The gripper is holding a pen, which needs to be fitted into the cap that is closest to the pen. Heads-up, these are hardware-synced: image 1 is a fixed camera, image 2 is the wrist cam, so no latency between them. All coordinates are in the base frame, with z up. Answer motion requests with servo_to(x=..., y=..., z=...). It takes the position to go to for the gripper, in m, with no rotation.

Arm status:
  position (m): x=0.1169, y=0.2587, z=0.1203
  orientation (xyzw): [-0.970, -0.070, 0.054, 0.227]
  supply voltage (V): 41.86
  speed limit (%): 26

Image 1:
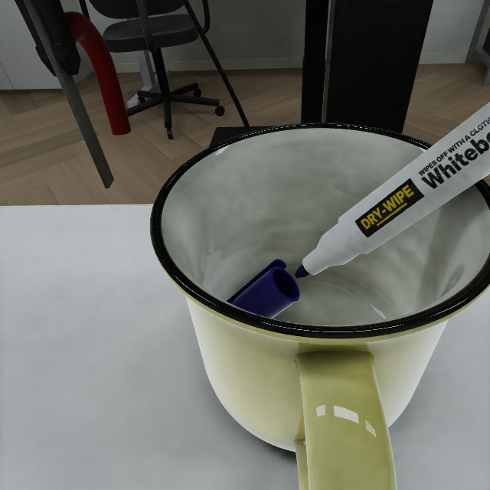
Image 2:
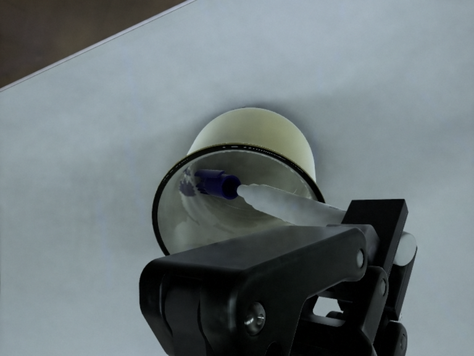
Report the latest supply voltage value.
41.86 V
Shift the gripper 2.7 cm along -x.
servo_to(x=0.0899, y=0.2587, z=0.1203)
